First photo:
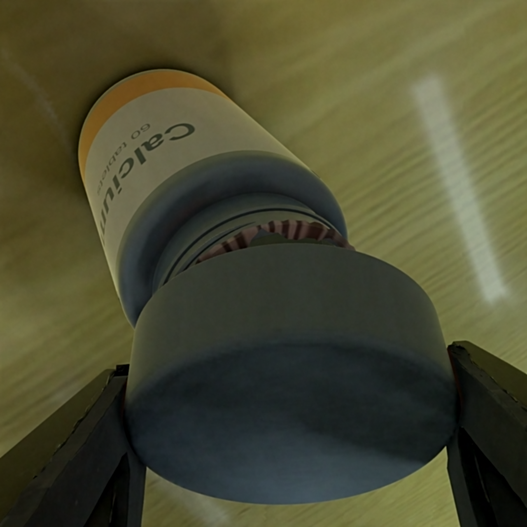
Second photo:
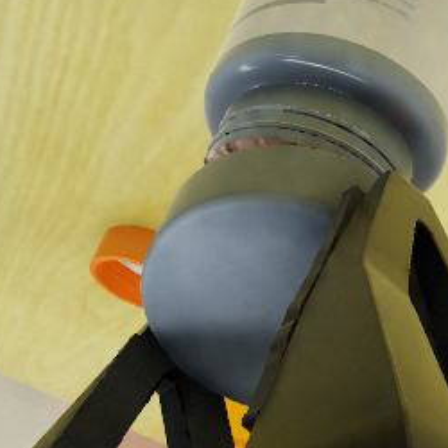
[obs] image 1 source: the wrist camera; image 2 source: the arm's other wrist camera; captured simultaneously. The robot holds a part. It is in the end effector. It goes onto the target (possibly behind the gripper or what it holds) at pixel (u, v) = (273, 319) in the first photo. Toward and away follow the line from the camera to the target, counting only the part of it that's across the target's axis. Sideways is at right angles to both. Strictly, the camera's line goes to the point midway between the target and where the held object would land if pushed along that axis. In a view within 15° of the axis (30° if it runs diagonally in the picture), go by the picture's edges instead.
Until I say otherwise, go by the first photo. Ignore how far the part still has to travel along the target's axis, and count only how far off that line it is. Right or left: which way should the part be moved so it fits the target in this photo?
right
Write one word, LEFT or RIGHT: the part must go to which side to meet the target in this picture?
RIGHT
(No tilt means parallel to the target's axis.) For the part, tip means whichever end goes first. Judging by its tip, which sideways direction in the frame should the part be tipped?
Left
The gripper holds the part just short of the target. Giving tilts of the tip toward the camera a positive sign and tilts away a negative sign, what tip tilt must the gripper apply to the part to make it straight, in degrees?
-5°
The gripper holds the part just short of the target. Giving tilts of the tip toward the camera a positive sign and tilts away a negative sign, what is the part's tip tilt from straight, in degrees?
+5°
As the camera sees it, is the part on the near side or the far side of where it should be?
the near side
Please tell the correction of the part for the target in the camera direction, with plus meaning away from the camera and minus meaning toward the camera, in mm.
+2.6 mm
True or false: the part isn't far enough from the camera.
True
